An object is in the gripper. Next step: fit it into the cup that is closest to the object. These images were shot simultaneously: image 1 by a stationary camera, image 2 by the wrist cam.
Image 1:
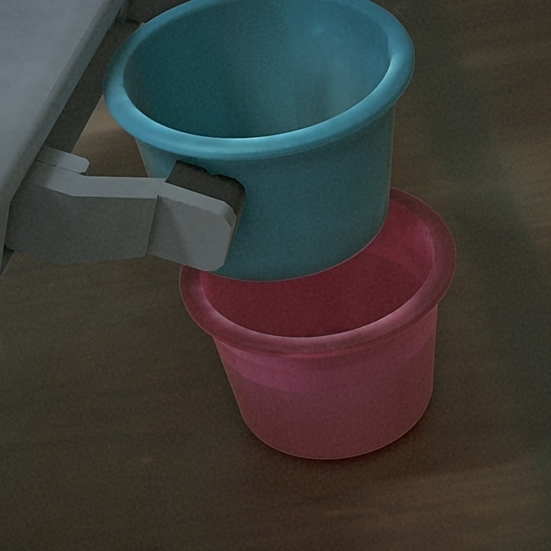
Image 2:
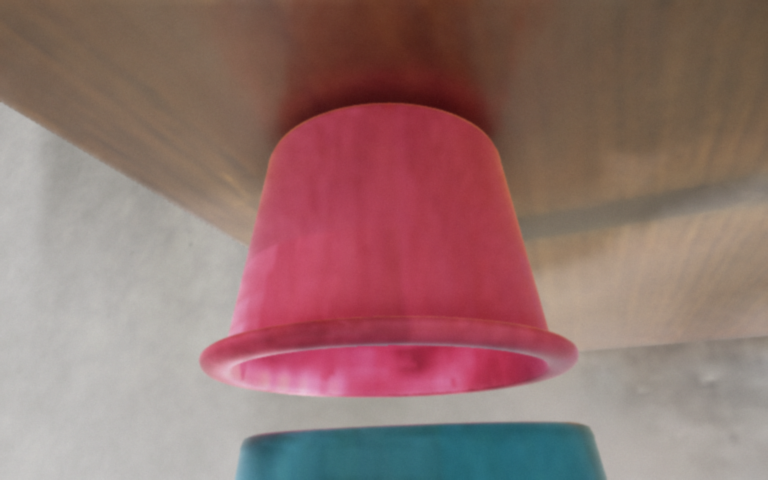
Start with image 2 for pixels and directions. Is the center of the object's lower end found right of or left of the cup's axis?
right
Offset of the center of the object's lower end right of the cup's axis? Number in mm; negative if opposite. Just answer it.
4
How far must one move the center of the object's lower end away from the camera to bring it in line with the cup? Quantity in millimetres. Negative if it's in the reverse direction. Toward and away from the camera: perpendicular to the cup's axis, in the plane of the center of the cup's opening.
10
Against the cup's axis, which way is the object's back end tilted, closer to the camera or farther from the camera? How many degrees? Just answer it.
farther, 1°
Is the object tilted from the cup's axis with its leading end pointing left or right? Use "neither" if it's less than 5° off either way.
neither
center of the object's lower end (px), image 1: (277, 214)
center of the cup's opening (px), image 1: (316, 258)
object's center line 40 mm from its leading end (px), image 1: (259, 81)
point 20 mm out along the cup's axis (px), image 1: (306, 195)
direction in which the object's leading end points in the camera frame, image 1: [0.11, 0.78, 0.61]
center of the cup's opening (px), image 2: (388, 378)
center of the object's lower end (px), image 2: (414, 431)
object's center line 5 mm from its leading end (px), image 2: (415, 463)
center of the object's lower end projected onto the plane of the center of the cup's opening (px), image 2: (411, 369)
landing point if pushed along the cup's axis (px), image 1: (282, 246)
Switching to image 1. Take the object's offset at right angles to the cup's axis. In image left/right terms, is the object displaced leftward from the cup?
Yes
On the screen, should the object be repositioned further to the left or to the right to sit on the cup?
It should be repositioned further to the right.
